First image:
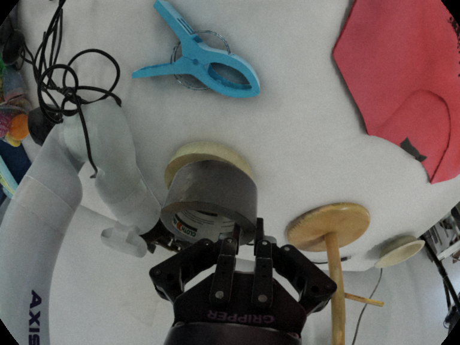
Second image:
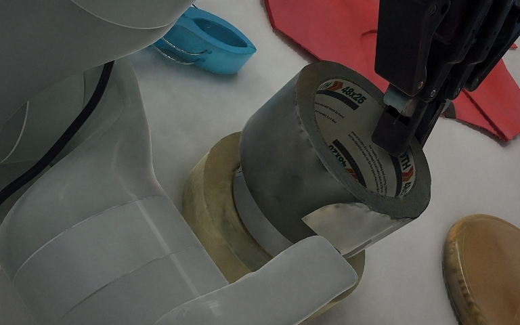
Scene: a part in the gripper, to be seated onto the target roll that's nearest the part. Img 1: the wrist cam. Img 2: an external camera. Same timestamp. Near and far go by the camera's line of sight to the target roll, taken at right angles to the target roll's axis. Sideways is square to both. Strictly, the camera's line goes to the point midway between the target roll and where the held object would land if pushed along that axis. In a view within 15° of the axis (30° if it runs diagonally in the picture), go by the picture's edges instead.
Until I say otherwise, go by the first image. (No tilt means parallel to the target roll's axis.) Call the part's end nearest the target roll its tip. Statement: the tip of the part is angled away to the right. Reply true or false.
false

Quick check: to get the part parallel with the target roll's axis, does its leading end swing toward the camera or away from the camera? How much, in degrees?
Away, 3°

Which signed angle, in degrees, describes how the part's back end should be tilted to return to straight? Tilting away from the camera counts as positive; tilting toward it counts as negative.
-3°

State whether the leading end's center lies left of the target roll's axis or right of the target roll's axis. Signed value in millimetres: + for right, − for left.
10.4

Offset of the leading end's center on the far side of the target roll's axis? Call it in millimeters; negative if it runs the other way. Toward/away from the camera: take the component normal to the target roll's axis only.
-15.2
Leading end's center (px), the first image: [214, 191]
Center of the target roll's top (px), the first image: [206, 189]
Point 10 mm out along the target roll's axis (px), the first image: [204, 195]
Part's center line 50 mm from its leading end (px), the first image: [206, 229]
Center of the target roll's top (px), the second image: [289, 211]
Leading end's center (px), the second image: [307, 180]
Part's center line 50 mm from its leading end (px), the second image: [365, 136]
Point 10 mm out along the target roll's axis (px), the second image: [299, 202]
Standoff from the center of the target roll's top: 11.6 mm
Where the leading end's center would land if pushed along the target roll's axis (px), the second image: [295, 191]
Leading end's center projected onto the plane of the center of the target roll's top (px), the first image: [216, 184]
